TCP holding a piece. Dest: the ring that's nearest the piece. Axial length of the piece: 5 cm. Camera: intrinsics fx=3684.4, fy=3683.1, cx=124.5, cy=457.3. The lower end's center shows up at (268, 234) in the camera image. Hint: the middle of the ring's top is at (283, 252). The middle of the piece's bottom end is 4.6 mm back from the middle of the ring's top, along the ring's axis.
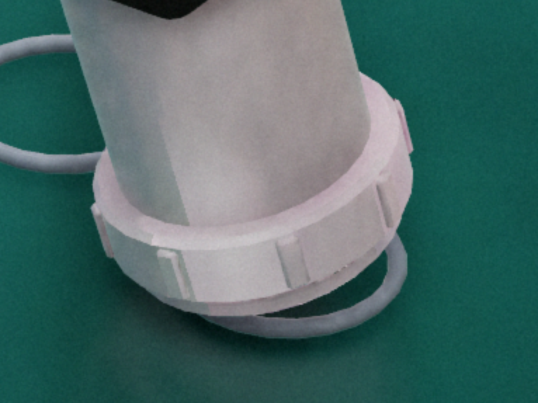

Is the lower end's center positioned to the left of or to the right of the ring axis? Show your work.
Lower end at (268, 234), ring at (283, 252)
Gap along the axis ≈ 4.6 mm
Pushed straight on, it lands at (266, 272)
Its miss has a component of 16.1 px to the left
Scale that way ≈ 10.28 px/mm
Offset = 16.1 / 10.28 = 1.6 mm
=> Left
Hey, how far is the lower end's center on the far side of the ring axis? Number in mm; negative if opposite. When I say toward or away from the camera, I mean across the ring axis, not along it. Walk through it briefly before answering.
Lower end at (268, 234), ring at (283, 252)
Gap along the axis ≈ 4.6 mm
Pushed straight on, it lands at (266, 272)
Its miss has a component of 21.1 px nearer to the camera
Scale that way ≈ 6.09 px/mm
Offset = 21.1 / 6.09 = 3.5 mm
=> -3.5
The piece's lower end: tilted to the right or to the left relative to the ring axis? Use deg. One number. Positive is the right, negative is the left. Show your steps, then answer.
Lower end at (268, 234)
20 mm back along its center line: (219, 64)
If it were straight, that would be at (276, 59)
The difference has a component of 56.2 px to the left
At about 10.78 px/mm, that's 56.2 / 10.78 = 5.2 mm
Its top leans asin(5.2 / 20) = 15° that way, so its lower end points to the right
=> +15
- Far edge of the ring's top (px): (287, 180)
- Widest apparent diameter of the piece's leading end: 276 px
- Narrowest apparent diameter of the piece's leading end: 158 px
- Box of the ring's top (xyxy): [160, 181, 408, 326]
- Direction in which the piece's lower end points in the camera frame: [0.25, 0.75, 0.61]
